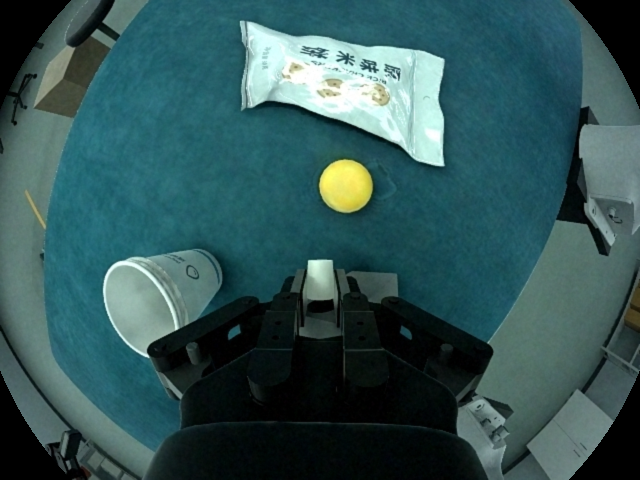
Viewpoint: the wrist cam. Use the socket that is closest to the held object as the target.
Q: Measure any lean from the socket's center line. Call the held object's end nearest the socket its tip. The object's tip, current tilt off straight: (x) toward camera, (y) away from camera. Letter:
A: x
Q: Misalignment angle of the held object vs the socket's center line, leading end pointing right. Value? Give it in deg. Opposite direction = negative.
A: -8
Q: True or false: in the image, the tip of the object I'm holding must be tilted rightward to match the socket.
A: True
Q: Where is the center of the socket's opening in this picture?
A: (322,305)
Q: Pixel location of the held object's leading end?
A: (320,297)
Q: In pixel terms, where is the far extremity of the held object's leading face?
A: (319,294)
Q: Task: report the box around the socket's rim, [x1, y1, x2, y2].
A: [305, 298, 339, 313]
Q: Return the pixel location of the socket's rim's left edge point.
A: (305,307)
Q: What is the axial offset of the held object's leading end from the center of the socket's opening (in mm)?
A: 6
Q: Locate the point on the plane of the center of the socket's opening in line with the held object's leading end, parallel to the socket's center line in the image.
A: (321,305)
